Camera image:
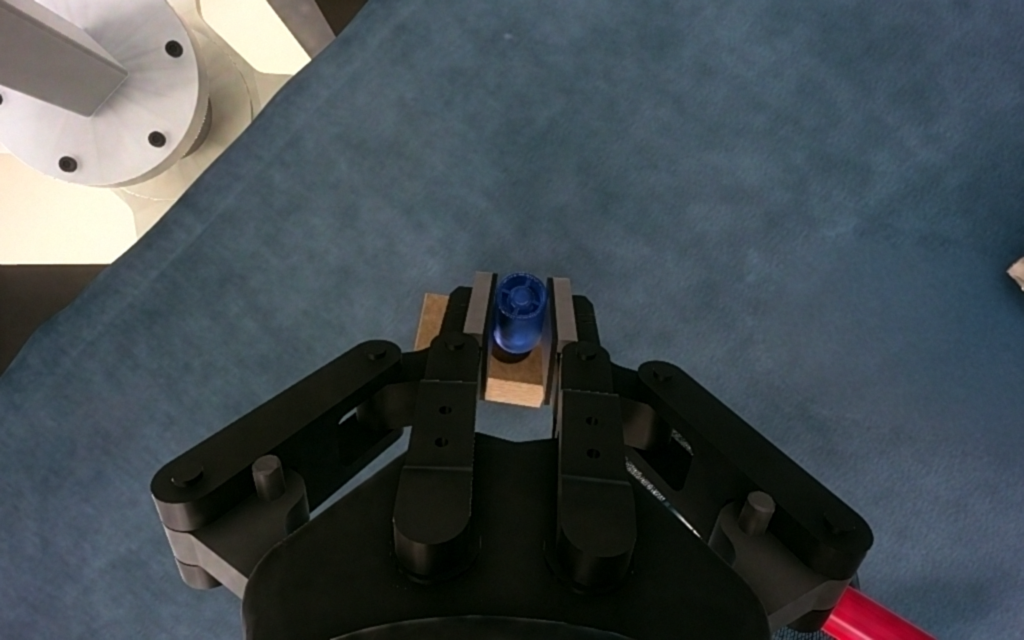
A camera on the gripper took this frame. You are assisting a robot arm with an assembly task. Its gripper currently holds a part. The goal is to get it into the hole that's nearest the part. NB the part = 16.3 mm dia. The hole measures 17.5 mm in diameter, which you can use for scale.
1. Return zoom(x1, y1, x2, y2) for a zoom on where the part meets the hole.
zoom(470, 270, 610, 410)
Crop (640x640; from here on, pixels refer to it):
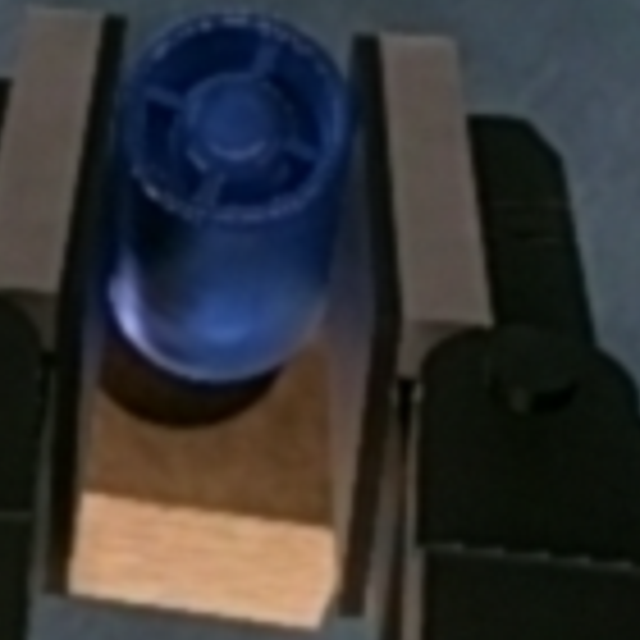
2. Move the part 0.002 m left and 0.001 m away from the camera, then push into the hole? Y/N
No. Tilt the part's rear end 2.2° toward the camera, pivoting on its leading end. Then make that move, and push it straight in.
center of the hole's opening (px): x=184, y=323
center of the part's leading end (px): x=219, y=277
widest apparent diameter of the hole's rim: 217 px
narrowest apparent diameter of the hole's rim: 206 px
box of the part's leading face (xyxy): [109, 176, 327, 381]
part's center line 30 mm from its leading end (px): x=235, y=115
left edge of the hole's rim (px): x=76, y=310
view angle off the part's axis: 20.3°
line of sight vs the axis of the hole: 17.1°
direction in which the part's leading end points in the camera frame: [-0.03, 0.36, 0.93]
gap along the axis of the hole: 0.017 m
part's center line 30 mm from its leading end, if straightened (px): x=238, y=132
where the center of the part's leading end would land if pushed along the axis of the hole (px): x=210, y=344
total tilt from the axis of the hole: 2.3°
